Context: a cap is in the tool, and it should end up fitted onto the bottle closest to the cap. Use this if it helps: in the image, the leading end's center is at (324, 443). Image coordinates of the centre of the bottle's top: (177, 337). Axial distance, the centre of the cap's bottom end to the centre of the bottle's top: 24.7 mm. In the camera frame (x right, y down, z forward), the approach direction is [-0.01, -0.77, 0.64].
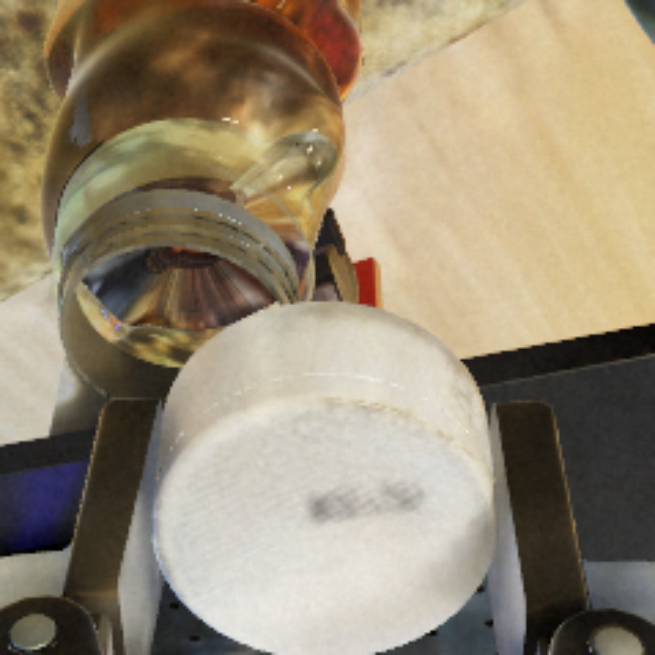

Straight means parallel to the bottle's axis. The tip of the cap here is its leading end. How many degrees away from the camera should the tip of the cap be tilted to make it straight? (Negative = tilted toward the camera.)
-10°

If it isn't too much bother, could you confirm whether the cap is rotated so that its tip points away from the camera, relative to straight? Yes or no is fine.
Yes

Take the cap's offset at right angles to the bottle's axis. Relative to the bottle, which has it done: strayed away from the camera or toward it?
toward

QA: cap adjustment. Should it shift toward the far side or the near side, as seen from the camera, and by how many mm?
Far side, 5.9 mm
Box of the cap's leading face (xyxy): [161, 299, 486, 564]
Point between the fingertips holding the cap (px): (324, 461)
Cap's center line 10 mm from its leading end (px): (324, 492)
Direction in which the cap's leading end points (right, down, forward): [-0.01, -0.64, 0.77]
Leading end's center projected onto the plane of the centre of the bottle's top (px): (323, 314)
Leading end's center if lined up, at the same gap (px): (163, 466)
